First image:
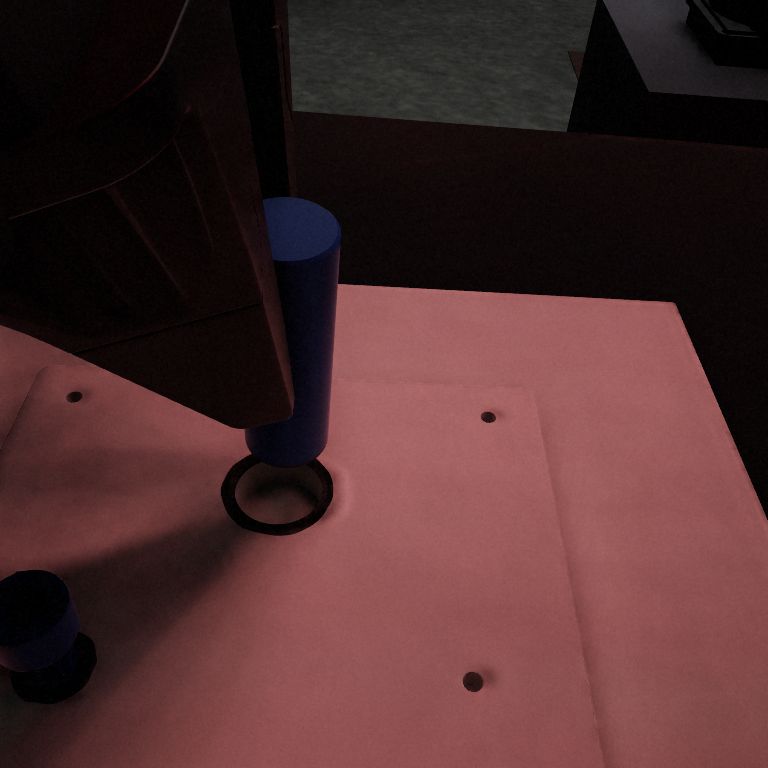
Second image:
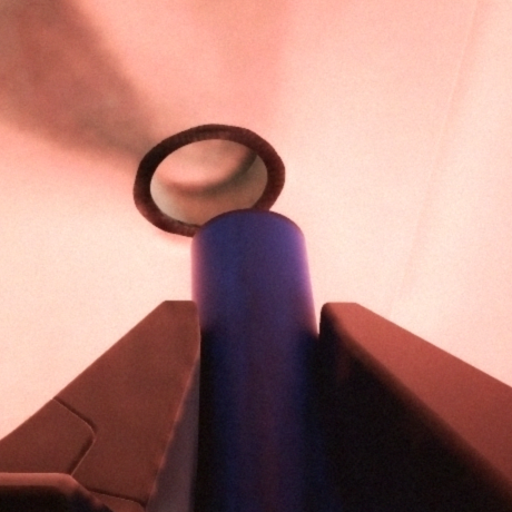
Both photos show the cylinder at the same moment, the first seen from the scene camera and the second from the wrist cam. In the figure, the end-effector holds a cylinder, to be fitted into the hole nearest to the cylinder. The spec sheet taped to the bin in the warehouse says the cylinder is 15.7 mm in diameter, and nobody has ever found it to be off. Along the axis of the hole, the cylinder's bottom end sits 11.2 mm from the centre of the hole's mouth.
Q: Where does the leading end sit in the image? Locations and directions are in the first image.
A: (286, 435)
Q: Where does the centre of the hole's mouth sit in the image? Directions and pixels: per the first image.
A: (278, 488)
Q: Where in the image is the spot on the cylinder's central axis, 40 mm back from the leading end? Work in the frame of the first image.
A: (286, 276)
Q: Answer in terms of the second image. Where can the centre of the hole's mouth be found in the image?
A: (209, 185)
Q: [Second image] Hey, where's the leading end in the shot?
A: (247, 246)
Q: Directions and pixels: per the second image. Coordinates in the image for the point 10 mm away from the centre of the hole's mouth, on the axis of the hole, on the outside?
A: (218, 234)
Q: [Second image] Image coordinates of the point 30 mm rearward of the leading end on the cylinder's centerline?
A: (262, 441)
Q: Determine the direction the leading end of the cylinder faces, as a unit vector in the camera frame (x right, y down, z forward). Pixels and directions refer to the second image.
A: [0.02, -0.71, 0.71]
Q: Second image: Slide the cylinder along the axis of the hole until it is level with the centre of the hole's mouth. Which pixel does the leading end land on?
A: (236, 191)
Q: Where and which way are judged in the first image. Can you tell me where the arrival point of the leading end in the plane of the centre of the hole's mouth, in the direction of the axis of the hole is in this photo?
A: (288, 473)
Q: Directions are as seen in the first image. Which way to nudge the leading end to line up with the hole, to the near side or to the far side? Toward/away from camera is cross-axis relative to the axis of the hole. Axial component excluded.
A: near side
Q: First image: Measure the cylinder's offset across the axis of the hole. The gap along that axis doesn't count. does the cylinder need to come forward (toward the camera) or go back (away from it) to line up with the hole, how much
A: forward, 3.7 mm
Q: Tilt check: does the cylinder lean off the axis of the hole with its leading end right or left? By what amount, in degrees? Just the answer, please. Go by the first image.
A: left, 1 deg
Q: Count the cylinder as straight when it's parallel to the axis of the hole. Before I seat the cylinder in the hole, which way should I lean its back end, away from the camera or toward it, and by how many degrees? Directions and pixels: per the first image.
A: Away from the camera, by 6 degrees.
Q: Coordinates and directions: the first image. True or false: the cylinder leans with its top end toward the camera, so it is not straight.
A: True
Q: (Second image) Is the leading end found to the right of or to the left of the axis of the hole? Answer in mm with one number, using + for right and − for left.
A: 3.6
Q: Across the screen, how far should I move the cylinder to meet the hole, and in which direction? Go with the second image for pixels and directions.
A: 3.6 mm to the left
